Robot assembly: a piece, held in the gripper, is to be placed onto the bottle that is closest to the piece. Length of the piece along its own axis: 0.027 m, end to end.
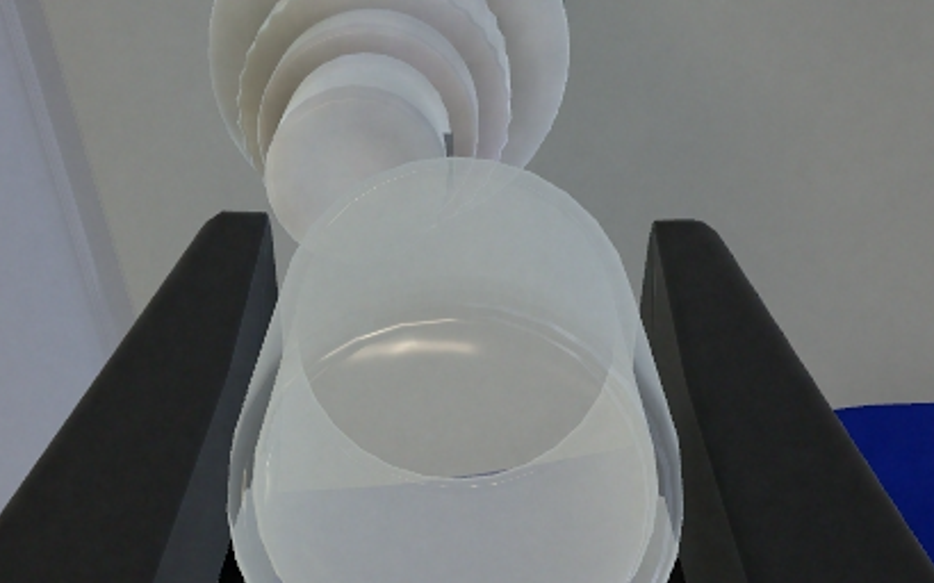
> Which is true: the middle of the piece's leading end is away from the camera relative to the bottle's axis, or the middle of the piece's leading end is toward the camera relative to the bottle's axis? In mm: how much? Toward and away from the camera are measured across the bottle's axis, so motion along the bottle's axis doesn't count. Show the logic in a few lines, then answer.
Leading end at [455, 327], bottle at [355, 179]
Gap along the axis ≈ 24.2 mm
Pushed straight on, it lands at [460, 213]
Its miss has a component of 18.1 px away from the camera
Scale that way ≈ 13.02 px/mm
Offset = 18.1 / 13.02 = 1.4 mm
=> away, 1.4 mm
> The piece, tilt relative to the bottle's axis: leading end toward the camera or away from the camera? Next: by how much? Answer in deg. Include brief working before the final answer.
If it were straight, the piece would be seen about 20° from end-on
It's seen about 19° from end-on
Its rear end leans 20 - 19 = 1° toward the camera, so its leading end points away from the camera
=> away, 1°
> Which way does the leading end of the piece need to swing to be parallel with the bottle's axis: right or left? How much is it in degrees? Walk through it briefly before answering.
Leading end at [455, 327]
20 mm back along its center line: [454, 458]
If it were straight, that would be at [450, 468]
The difference has a component of 2.7 px right
At about 20.21 px/mm, that's 2.7 / 20.21 = 0.1 mm
Its rear end leans asin(0.1 / 20) = 0° that way
=> 0°
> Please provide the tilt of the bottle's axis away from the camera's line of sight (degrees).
16°
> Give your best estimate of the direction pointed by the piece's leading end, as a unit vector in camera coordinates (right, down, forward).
[0.05, -0.25, 0.97]
